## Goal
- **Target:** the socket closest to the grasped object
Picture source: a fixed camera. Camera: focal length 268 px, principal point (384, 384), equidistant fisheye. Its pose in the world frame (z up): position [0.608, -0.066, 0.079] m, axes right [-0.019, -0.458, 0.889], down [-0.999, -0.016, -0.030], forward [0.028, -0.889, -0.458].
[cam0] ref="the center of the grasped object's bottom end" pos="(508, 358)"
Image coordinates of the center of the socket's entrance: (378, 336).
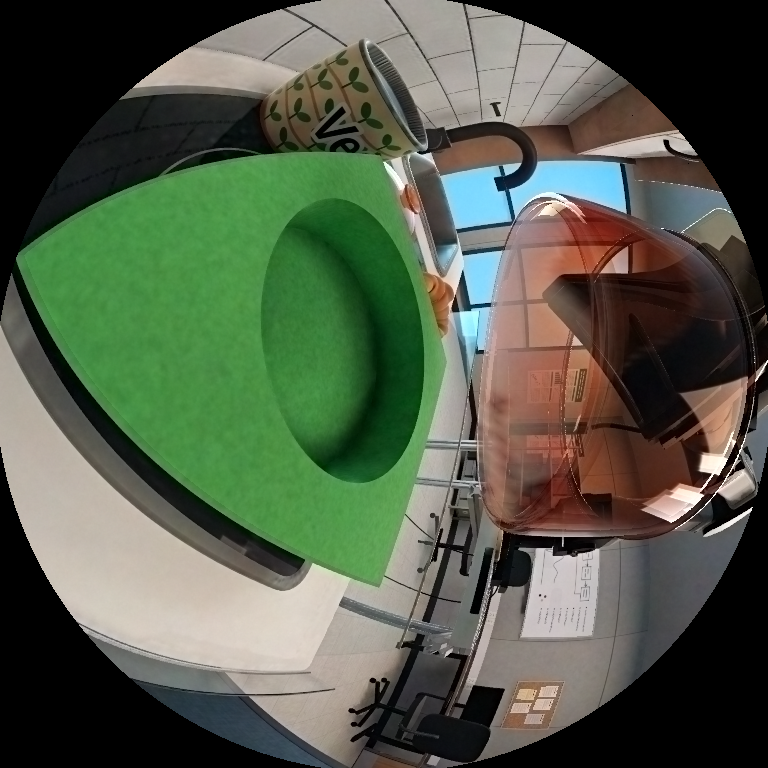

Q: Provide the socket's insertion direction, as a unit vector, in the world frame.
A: [0.00, 0.00, -1.00]

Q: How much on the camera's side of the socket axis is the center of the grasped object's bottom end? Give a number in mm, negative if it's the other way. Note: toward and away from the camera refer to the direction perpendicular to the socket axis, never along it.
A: 2.2

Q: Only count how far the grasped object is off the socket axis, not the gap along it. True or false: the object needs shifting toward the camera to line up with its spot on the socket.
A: False

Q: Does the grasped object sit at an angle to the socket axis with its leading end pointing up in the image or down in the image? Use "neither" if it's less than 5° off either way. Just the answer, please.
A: up

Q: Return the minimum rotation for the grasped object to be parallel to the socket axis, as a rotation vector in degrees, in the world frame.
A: [-17, 9, 0]

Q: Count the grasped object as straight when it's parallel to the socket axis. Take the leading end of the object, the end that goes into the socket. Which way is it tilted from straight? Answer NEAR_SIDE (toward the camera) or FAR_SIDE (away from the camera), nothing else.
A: NEAR_SIDE

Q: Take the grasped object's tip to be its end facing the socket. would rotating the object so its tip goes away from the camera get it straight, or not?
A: yes

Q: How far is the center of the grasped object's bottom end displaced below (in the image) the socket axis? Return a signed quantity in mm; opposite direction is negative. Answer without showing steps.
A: 8.7
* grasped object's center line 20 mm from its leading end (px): (577, 370)
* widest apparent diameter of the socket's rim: 286 px
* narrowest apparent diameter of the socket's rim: 160 px
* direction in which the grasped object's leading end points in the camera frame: [-0.98, -0.13, 0.18]
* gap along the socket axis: 36.1 mm
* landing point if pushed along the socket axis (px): (377, 366)
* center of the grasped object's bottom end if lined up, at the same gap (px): (505, 323)
